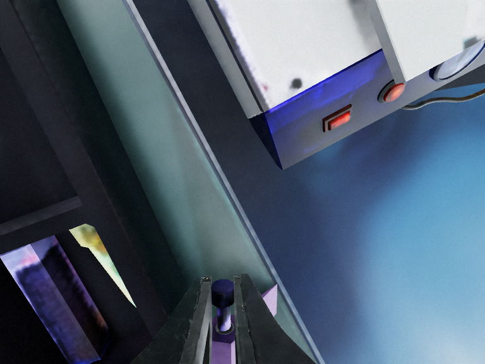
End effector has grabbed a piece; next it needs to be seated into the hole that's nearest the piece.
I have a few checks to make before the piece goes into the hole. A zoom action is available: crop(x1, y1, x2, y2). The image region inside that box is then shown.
crop(170, 260, 270, 360)
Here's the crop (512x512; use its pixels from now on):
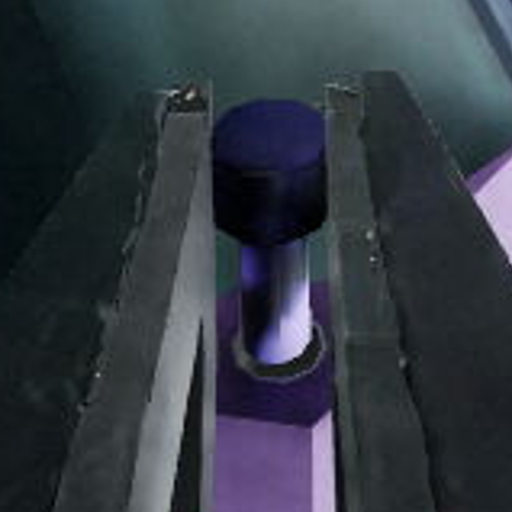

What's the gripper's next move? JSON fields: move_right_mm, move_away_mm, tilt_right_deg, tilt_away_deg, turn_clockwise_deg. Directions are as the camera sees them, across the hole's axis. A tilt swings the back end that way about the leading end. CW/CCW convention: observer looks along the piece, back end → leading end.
{"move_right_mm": 0.3, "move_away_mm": 1.9, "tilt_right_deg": 0, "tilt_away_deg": 0, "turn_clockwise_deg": 0}
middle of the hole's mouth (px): (279, 345)
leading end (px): (275, 342)
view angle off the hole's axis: 49°
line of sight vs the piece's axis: 49°
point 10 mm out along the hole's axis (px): (276, 225)
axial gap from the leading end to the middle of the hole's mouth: 0.0019 m
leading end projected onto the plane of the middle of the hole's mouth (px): (275, 365)
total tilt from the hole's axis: 1°
